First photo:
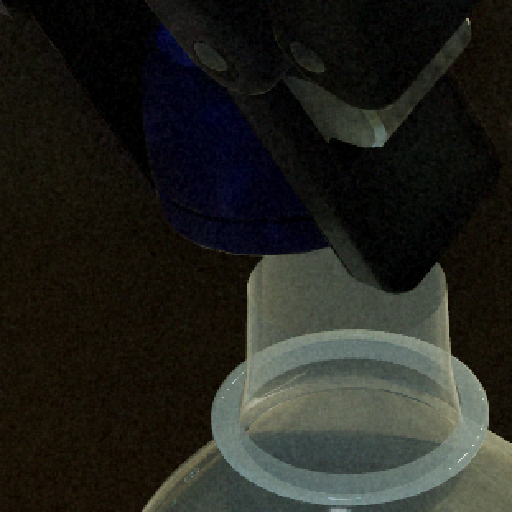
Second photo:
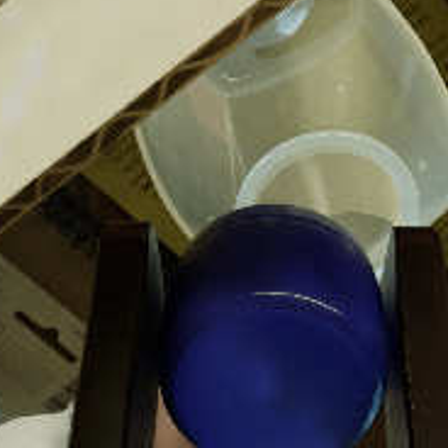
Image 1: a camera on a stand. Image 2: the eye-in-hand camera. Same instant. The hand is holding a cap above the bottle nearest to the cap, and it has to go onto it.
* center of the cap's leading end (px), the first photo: (288, 194)
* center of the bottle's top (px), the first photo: (346, 284)
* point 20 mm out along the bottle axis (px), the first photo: (343, 136)
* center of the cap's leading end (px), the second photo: (274, 289)
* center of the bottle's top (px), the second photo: (346, 277)
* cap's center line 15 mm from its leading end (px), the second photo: (273, 355)
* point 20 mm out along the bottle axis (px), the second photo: (372, 359)
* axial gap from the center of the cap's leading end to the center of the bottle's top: 5.9 mm
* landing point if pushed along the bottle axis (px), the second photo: (270, 267)
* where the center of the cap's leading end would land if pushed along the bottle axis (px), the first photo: (290, 237)
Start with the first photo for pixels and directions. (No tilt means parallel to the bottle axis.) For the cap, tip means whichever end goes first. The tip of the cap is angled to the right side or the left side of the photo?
It is angled to the right side.
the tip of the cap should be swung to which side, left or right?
left
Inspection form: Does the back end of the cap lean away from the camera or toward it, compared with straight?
The back end leans 4° away from the camera.
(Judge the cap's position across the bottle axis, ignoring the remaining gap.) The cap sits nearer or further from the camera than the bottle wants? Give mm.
Further, 10.4 mm.
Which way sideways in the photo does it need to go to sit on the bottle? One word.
right
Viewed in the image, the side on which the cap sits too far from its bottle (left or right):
Left
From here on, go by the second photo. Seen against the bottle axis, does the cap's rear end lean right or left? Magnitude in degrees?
left, 6 degrees
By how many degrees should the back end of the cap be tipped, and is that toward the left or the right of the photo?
6°, toward the right.
